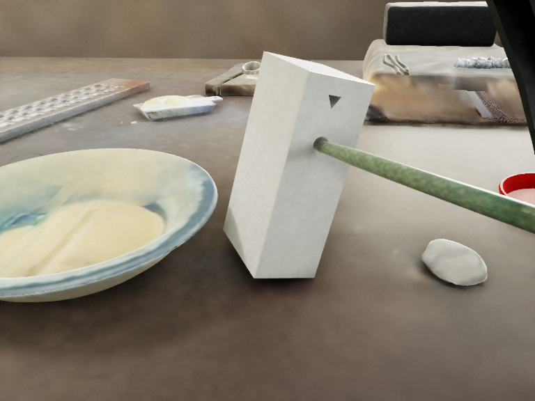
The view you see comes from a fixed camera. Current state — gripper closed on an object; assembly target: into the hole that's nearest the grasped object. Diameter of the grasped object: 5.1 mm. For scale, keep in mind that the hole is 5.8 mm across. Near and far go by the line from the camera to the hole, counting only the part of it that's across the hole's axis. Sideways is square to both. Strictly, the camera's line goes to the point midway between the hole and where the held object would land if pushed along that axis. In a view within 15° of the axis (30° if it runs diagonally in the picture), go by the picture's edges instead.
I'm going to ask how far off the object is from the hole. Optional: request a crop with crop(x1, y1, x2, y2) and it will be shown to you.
crop(280, 90, 380, 190)
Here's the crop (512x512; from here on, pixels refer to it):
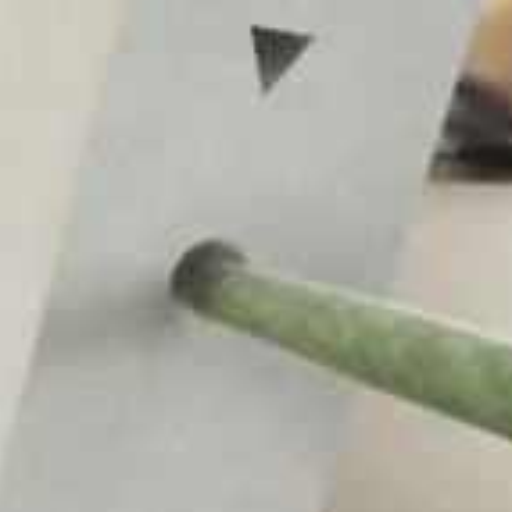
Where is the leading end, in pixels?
(208, 287)
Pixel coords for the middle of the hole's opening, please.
(209, 281)
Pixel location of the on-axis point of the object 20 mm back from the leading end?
(372, 343)
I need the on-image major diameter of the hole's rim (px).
90
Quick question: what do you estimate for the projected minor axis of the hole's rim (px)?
72
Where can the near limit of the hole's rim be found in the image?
(179, 260)
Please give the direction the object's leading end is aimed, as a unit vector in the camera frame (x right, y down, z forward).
[-0.39, -0.27, 0.88]
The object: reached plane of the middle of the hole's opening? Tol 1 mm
yes
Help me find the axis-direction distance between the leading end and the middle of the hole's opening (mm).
0
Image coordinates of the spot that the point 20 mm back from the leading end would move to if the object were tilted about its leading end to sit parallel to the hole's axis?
(364, 395)
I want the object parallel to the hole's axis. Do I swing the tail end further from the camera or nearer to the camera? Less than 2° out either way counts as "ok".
further
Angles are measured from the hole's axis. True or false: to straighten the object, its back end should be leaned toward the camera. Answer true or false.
false
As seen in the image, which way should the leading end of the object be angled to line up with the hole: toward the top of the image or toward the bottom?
top
